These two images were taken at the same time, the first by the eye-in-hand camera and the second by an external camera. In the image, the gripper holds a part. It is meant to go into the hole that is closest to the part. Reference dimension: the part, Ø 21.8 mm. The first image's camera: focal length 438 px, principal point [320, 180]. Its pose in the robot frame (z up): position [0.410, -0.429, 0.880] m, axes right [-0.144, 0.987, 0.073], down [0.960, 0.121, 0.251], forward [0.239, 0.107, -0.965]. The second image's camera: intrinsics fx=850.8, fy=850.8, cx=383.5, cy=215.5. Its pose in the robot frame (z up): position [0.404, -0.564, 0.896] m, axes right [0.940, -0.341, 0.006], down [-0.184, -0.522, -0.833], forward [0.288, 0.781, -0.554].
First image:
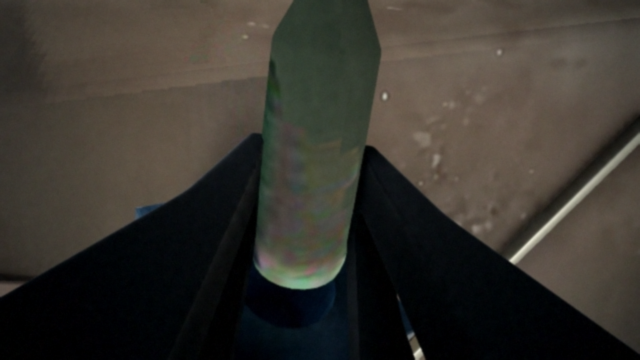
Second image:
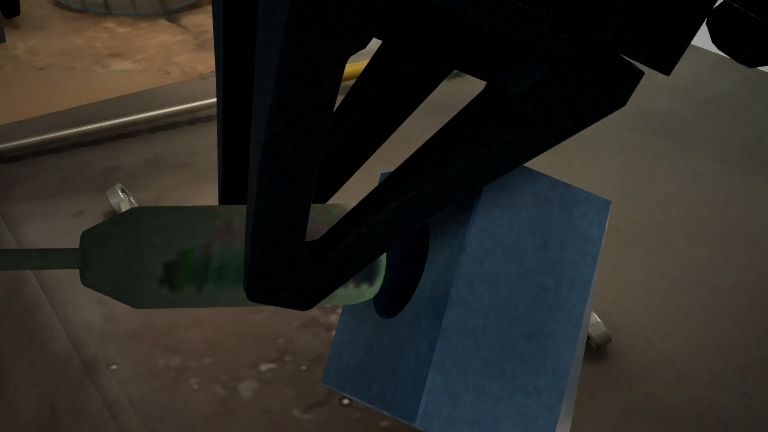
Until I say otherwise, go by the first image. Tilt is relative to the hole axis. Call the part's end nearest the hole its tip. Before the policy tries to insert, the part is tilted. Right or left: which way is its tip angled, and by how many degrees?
Right, 14 degrees
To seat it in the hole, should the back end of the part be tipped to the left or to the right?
right
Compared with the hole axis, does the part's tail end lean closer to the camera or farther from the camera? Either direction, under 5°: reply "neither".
farther
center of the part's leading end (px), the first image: [296, 260]
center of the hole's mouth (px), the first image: [287, 279]
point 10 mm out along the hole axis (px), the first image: [298, 255]
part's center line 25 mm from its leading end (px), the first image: [310, 164]
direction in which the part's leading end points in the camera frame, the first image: [-0.13, 0.88, 0.46]
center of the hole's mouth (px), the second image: [399, 264]
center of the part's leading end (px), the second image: [367, 253]
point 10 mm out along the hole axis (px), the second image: [359, 251]
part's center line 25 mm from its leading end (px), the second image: [257, 255]
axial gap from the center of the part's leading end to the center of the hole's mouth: 8.0 mm
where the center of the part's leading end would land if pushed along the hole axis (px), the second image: [399, 263]
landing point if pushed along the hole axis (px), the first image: [287, 280]
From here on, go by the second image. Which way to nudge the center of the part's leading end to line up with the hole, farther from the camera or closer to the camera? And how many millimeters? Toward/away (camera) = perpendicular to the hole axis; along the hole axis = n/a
0.1 mm closer
